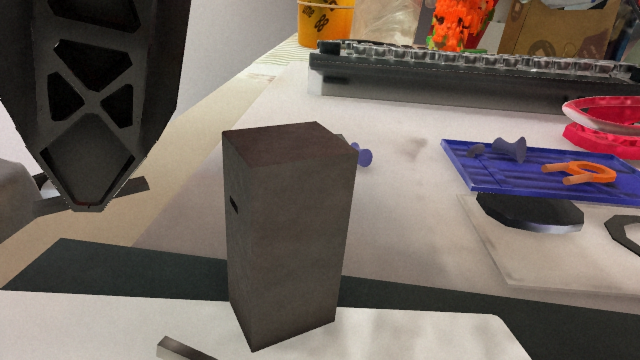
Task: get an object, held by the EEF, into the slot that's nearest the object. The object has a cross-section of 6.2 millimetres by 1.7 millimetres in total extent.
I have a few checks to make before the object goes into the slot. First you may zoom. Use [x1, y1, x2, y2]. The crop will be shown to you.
[0, 0, 360, 360]
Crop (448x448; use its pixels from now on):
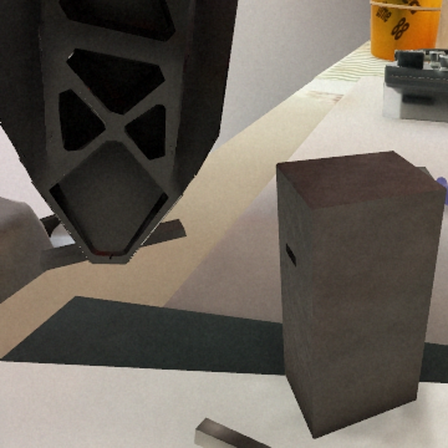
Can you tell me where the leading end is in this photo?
[183, 227]
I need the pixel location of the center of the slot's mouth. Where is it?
[290, 254]
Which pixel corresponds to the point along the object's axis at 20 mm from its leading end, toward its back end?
[64, 256]
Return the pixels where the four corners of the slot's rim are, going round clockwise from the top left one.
[285, 241], [295, 257], [295, 267], [286, 251]
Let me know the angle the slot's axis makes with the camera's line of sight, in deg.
76°
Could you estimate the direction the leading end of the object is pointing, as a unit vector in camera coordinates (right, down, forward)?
[0.87, -0.26, 0.43]
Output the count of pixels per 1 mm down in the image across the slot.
4.5
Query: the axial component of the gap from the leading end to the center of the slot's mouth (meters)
0.0205 m
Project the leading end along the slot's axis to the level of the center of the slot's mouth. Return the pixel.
[285, 211]
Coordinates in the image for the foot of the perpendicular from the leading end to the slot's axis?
[191, 273]
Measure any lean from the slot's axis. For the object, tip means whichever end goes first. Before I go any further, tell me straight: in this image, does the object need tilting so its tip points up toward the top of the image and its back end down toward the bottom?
No
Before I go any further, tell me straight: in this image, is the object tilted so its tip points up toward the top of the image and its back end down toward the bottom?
Yes
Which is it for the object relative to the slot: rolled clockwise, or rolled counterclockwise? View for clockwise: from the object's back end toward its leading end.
counterclockwise
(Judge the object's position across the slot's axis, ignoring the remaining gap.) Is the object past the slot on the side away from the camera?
No
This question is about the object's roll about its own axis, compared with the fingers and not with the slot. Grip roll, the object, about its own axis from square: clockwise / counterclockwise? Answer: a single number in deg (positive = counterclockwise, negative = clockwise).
6
